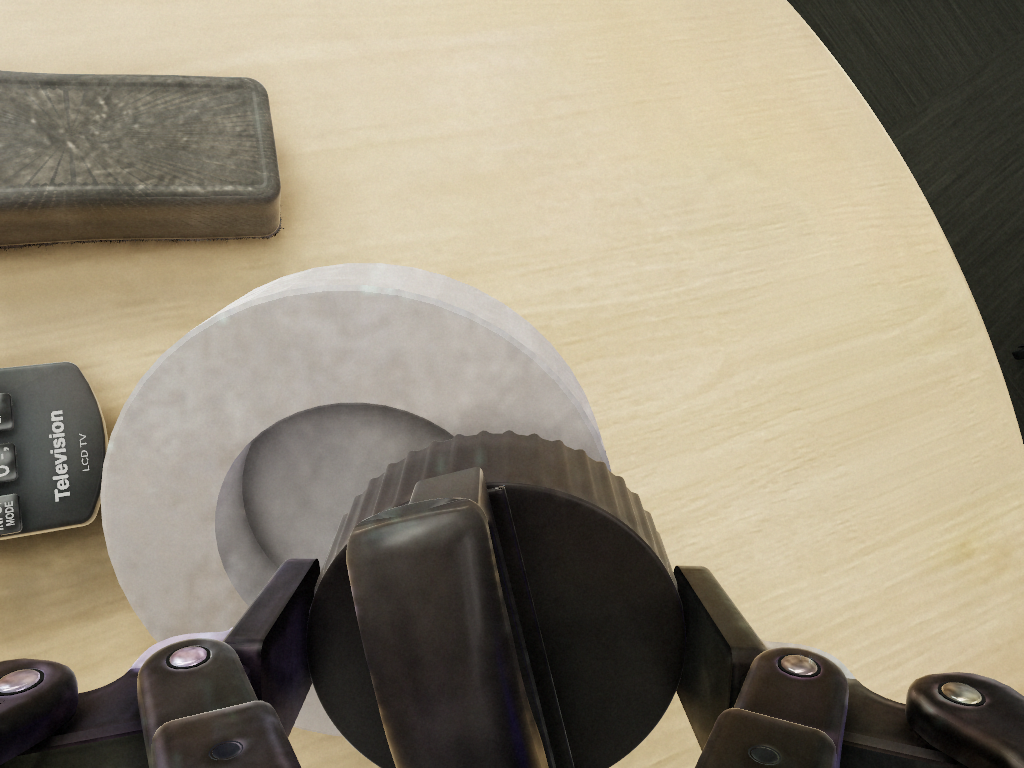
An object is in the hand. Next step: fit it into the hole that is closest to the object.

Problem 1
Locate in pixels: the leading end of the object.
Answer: [497, 585]
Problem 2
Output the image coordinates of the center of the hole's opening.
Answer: [362, 538]
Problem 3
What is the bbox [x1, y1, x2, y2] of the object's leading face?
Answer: [328, 429, 665, 720]
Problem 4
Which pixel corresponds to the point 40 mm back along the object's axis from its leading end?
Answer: [497, 738]
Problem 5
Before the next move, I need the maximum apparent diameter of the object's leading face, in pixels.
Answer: 337 px
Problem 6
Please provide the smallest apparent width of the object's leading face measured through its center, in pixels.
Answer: 290 px
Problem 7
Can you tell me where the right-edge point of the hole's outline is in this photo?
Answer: [506, 561]
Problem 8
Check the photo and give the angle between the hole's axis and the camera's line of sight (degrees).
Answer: 33°
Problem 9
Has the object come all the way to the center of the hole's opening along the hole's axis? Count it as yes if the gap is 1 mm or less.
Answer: no
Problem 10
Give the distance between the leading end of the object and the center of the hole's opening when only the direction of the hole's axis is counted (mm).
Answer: 27 mm
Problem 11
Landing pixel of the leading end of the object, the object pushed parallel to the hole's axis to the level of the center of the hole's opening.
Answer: [498, 519]
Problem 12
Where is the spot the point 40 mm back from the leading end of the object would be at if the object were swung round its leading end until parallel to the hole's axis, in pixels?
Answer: [496, 739]
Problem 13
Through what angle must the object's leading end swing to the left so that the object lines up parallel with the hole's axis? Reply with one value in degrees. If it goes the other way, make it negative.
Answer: 0
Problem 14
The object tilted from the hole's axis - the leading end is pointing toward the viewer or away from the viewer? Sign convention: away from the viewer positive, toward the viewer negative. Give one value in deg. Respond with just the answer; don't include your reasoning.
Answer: 0
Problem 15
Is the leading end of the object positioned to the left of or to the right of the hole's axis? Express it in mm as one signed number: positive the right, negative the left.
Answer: +31
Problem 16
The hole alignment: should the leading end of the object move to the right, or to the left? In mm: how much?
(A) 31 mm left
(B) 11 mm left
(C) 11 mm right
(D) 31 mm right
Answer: A
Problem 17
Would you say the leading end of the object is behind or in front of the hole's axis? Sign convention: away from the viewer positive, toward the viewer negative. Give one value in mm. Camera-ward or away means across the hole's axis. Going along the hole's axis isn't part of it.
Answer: -11
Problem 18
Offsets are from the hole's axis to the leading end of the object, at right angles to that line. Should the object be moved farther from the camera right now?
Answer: Yes
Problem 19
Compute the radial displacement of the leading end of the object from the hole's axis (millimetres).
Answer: 33 mm
